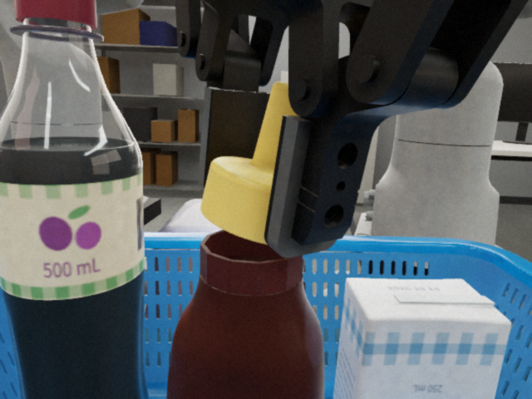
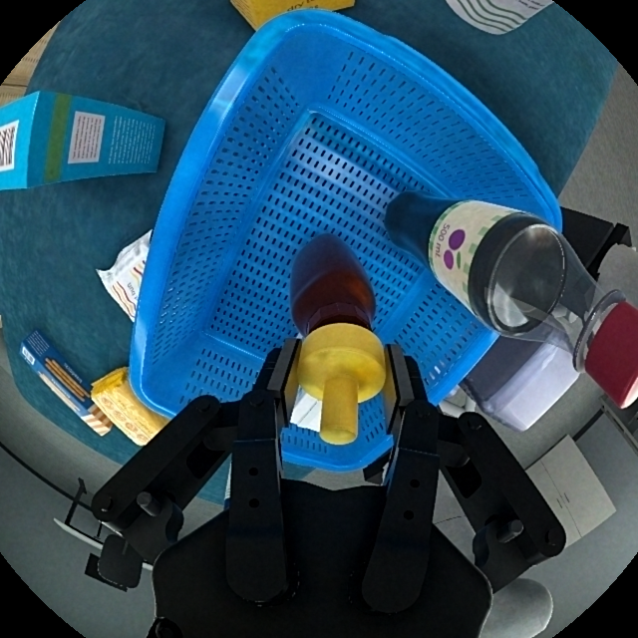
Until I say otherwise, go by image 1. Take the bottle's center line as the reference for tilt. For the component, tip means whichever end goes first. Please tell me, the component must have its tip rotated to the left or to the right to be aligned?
To the right.
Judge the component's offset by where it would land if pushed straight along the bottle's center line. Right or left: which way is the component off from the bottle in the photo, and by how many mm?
Right, 2.2 mm
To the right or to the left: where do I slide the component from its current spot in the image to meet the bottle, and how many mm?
To the left, 2.2 mm
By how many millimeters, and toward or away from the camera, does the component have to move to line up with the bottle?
1.3 mm toward the camera.
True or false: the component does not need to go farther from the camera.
True
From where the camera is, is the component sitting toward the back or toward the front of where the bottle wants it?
back
